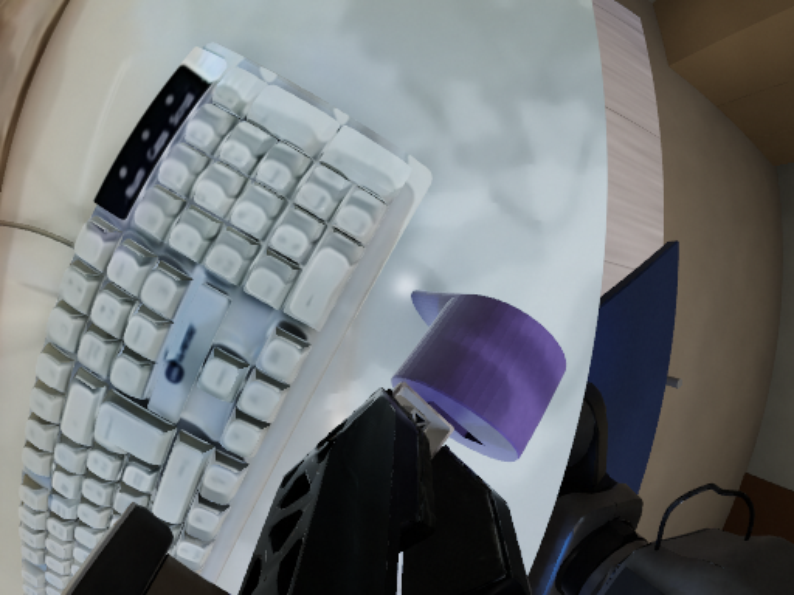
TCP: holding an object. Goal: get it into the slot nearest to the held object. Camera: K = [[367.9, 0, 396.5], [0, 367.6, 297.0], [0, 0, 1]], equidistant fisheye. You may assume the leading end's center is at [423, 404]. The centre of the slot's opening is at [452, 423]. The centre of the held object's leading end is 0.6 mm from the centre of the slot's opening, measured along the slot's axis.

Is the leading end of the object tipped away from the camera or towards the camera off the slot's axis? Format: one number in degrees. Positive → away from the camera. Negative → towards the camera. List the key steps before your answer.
If it were straight, the object would be seen about 77° from end-on
It's seen about 77° from end-on
Its rear end leans 77 - 77 = 0°
Final answer: 0
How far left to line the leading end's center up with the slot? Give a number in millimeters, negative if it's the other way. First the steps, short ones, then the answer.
Leading end at [423, 404], slot at [452, 423]
Gap along the axis ≈ 0.6 mm
Pushed straight in, it lands at [424, 402]
Its miss has a component of 34.4 px left
Scale that way ≈ 3.22 px/mm
Offset = 34.4 / 3.22 = 10.7 mm
Final answer: -10.7
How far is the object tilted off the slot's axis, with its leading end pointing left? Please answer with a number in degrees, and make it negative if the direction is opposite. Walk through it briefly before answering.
Leading end at [423, 404]
10 mm back along its center line: [403, 429]
If it were straight, that would be at [404, 430]
The difference has a component of 1.0 px left
At about 3.32 px/mm, that's 1.0 / 3.32 = 0.3 mm
Its rear end leans asin(0.3 / 10) = 2° that way, so its leading end points right
Final answer: -2
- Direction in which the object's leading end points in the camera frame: [0.61, -0.69, 0.40]
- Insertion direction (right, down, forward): [0.58, -0.71, 0.40]
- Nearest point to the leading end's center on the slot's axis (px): [451, 424]
